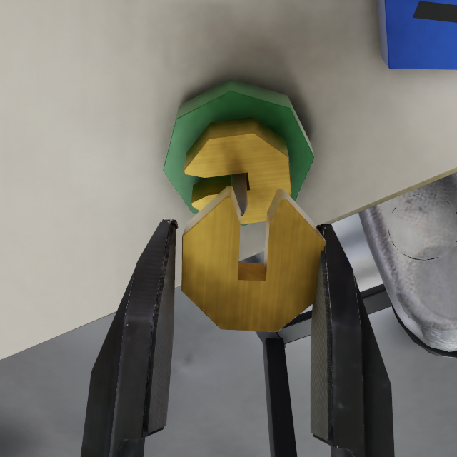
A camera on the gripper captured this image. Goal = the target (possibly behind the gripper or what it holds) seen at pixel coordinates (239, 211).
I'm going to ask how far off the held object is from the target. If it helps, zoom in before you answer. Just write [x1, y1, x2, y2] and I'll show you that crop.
[170, 140, 390, 360]
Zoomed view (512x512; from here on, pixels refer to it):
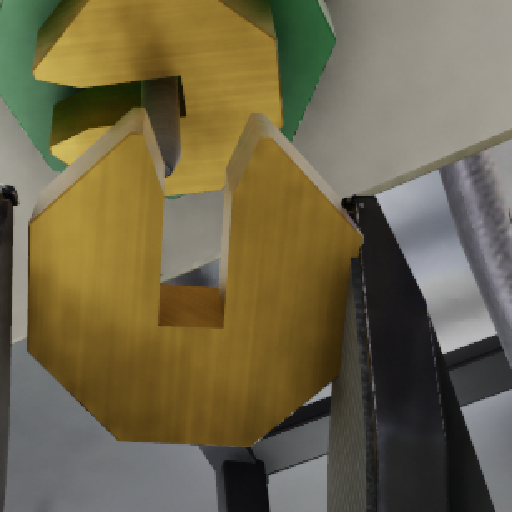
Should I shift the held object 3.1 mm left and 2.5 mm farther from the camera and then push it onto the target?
Not yet. Swing the held object's tail end 19 deg farther from the camera, pivoting on its leading end. Then make that move, and push it straight on.
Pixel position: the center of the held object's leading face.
(190, 257)
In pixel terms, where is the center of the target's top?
(162, 166)
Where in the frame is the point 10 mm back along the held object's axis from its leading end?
(191, 287)
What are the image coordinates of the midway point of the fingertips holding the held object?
(196, 191)
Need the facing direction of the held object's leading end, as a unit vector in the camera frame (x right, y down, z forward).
[0.03, -0.28, 0.96]
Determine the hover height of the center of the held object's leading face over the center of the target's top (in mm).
23.5 mm
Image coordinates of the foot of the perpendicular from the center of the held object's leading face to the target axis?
(165, 275)
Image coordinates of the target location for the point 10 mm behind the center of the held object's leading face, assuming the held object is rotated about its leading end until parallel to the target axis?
(193, 312)
